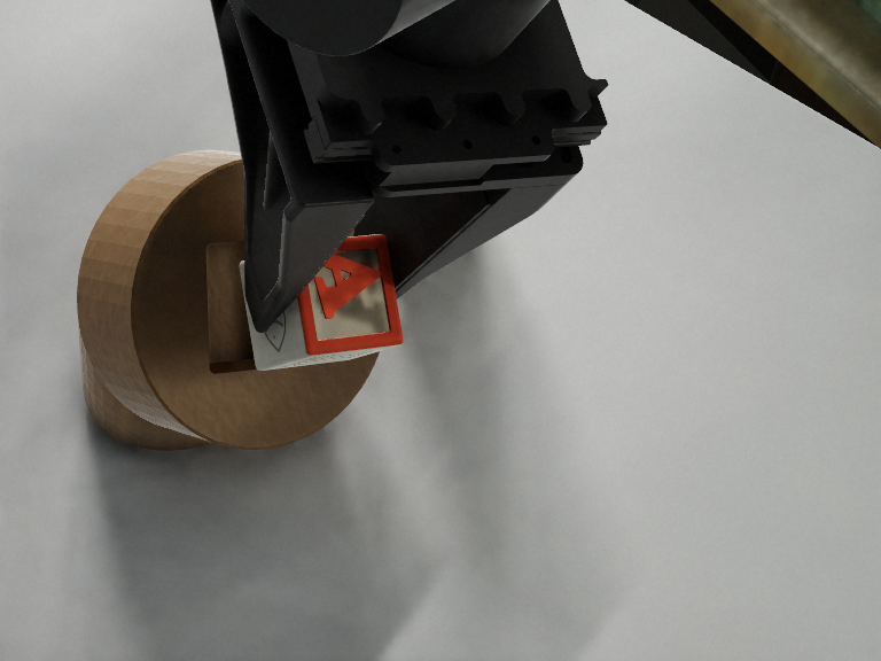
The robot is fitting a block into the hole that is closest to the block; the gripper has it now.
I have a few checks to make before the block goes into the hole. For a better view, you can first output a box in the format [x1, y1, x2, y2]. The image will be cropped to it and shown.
[170, 170, 430, 430]
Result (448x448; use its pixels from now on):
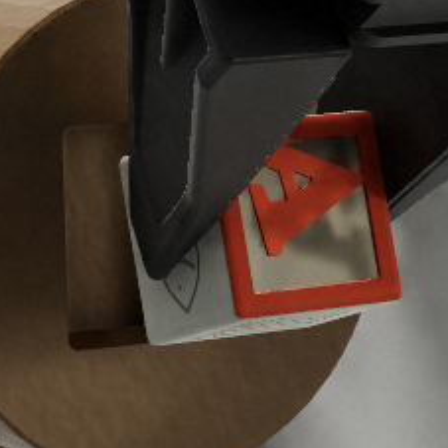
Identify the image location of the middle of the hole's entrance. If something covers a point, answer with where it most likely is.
[164, 230]
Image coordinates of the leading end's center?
[214, 243]
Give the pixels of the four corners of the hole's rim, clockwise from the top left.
[61, 127], [258, 110], [263, 330], [68, 353]
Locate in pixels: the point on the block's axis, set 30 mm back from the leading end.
[305, 214]
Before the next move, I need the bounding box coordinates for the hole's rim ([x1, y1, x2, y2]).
[61, 110, 263, 353]
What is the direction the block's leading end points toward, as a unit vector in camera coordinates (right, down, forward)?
[-0.52, 0.14, 0.84]
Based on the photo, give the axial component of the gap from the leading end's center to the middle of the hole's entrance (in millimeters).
15.6 mm
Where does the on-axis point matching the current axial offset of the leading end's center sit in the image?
[212, 240]
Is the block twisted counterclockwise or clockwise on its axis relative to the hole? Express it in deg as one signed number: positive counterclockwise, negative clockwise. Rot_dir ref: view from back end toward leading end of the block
1
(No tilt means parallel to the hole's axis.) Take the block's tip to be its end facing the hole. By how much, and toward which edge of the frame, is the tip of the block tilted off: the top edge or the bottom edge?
14° toward the bottom edge
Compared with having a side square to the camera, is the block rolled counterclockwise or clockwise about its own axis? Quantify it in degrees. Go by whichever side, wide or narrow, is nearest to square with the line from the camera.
clockwise, 9°
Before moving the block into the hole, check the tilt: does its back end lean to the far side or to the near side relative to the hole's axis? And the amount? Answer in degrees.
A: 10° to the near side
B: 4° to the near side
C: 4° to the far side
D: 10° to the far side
B
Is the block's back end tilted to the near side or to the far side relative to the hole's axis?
near side
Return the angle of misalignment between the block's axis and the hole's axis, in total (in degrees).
15°
